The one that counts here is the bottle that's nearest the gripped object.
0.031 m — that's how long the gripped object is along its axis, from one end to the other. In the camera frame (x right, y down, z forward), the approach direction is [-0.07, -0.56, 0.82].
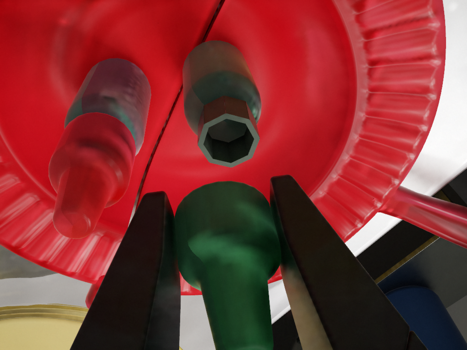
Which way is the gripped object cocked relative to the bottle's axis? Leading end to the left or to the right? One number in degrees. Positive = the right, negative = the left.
-1
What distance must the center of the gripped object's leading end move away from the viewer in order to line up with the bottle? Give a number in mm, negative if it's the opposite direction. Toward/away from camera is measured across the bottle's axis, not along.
-4
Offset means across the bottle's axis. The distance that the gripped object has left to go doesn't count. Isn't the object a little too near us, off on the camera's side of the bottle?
No
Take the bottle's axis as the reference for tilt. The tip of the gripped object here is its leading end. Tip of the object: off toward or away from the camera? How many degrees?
Toward, 6°
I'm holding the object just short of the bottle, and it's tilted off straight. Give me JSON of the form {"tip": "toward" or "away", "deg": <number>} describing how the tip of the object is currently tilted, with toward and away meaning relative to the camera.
{"tip": "toward", "deg": 6}
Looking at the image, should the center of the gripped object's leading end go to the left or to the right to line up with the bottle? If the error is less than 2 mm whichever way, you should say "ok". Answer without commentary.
right
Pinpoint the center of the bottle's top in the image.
(228, 141)
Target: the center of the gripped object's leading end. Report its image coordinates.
(222, 213)
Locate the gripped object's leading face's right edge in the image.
(270, 208)
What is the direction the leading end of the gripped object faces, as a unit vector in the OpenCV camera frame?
[-0.09, -0.65, 0.75]
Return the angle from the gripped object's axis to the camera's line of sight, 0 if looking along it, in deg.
46°
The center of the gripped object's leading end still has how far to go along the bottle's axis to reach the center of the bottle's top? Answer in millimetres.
24 mm
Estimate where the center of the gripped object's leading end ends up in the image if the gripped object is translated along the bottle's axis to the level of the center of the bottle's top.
(218, 154)
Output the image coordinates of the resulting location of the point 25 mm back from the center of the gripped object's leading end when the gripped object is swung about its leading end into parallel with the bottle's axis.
(229, 313)
